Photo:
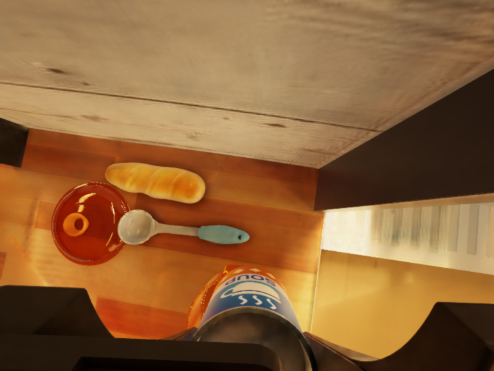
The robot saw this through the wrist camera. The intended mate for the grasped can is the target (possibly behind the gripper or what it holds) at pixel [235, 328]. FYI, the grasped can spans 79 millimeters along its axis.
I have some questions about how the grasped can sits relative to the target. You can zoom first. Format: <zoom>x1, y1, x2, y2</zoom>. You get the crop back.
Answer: <zoom>160, 121, 410, 371</zoom>
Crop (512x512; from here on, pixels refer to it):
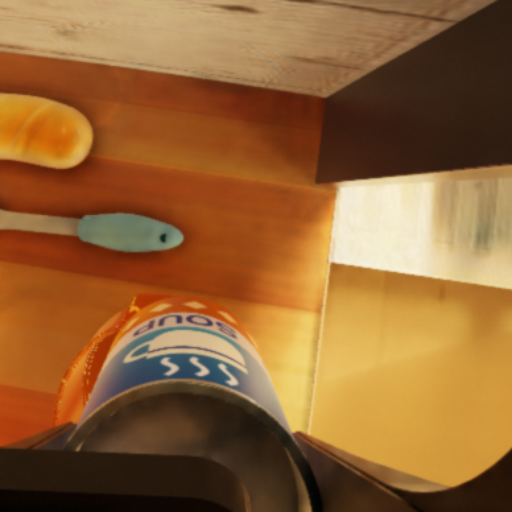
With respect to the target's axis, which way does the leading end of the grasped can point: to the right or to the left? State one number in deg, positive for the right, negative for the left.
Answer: -1
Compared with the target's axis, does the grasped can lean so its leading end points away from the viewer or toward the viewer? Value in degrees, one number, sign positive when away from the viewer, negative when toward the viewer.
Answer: 0
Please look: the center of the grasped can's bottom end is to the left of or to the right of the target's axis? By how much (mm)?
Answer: 10.1 mm right
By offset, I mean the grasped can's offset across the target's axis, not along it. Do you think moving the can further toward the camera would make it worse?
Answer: Yes
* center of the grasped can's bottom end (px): [184, 378]
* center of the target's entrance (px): [153, 424]
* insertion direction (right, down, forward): [0.04, 0.08, 1.00]
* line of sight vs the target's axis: 28 deg
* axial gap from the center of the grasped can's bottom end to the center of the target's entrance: 2.5 mm
